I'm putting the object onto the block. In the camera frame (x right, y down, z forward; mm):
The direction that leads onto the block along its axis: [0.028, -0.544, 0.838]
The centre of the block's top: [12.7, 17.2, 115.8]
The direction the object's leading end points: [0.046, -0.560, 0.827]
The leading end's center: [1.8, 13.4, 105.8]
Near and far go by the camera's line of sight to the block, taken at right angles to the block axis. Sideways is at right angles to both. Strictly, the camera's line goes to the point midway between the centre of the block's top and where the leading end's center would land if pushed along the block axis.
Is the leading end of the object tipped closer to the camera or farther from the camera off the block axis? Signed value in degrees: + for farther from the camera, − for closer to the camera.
-1

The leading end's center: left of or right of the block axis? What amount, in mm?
Left, 10.1 mm

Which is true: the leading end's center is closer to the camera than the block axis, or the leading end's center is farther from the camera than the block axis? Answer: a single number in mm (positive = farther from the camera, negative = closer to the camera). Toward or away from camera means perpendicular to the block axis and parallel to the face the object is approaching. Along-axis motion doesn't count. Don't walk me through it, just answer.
-9.4

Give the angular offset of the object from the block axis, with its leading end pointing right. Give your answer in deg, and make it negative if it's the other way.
1
